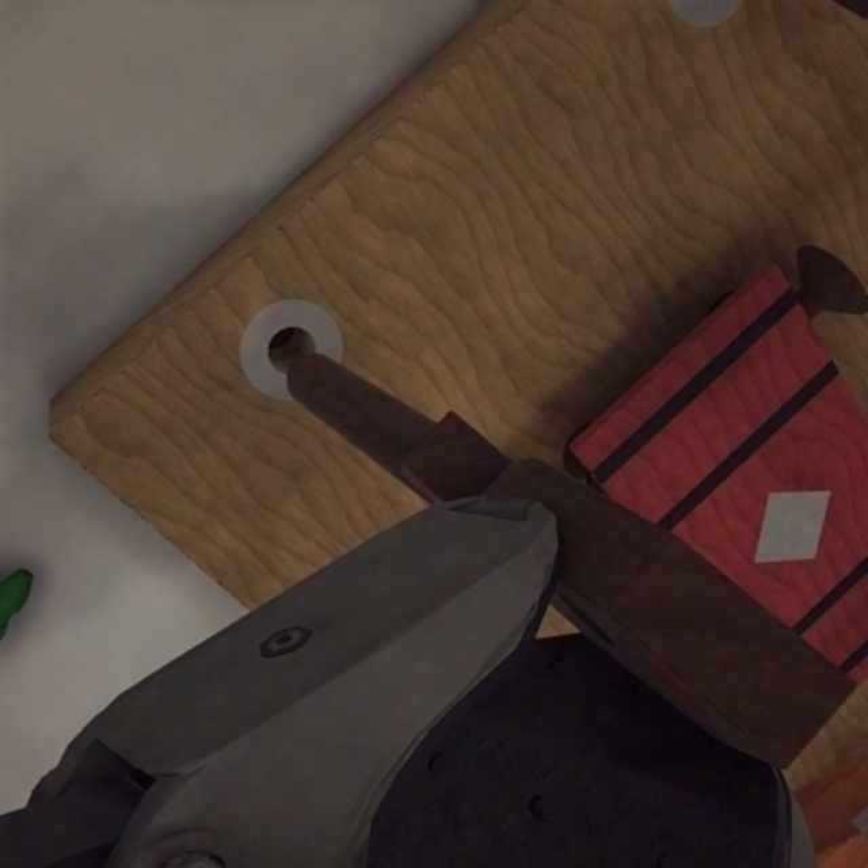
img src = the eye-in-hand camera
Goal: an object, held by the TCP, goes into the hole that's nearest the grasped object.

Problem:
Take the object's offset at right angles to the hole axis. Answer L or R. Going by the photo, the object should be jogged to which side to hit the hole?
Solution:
R
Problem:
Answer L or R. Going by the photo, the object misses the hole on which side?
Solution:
L
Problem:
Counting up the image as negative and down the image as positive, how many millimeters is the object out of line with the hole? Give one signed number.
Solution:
-2 mm
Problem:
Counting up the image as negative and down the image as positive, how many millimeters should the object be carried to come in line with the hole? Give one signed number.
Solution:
+2 mm
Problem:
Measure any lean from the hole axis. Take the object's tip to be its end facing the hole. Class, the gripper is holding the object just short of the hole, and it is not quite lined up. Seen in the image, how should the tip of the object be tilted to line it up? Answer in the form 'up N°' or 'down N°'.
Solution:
up 2°
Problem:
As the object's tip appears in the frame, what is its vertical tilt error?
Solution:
Tip tilted down
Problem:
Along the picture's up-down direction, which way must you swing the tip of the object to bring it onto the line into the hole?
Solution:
Upward
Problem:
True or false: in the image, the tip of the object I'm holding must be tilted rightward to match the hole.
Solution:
True
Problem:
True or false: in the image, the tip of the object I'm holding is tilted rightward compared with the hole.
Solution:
False
